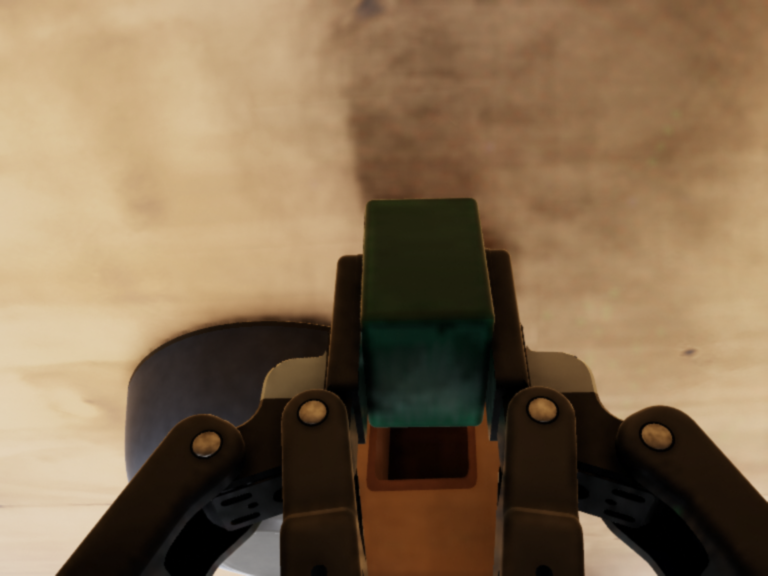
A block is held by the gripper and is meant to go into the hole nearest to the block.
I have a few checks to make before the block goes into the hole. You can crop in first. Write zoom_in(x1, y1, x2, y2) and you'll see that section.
zoom_in(230, 126, 680, 576)
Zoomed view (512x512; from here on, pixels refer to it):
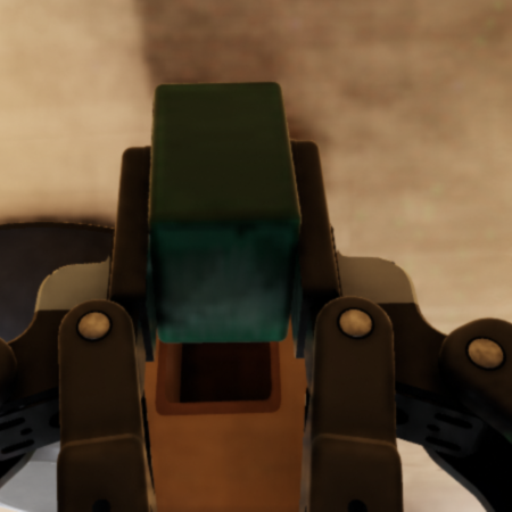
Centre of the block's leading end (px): (219, 269)
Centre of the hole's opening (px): (218, 331)
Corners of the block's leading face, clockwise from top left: (161, 205), (271, 203), (287, 345), (157, 346)
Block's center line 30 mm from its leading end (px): (220, 166)
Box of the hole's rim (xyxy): [163, 266, 272, 403]
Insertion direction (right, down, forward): [0.17, 0.66, 0.73]
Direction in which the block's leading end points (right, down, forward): [0.03, 0.72, 0.70]
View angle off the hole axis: 32°
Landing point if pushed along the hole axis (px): (241, 370)
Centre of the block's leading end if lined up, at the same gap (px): (193, 227)
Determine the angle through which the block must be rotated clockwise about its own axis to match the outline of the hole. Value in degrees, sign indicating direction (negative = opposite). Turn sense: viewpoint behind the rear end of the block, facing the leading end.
+3
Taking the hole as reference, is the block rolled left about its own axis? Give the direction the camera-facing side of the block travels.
No
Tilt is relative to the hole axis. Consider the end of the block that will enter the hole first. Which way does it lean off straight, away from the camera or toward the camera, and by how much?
Toward the camera, 3°
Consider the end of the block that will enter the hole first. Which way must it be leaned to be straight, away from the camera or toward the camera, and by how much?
Away from the camera, 3°
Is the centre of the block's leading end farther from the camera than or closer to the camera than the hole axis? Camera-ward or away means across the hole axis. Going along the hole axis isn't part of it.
Closer
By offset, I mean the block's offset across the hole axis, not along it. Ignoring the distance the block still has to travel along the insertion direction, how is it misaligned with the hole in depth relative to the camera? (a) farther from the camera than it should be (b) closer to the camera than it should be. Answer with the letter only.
b
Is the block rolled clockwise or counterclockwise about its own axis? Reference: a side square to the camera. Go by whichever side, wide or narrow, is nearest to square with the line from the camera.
Counterclockwise
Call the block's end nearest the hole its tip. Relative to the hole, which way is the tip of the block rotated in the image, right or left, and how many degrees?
Left, 8 degrees
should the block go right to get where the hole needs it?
no
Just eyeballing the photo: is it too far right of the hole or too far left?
It's too far right.
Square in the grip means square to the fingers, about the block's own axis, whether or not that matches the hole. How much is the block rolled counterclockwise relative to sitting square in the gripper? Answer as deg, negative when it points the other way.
+1
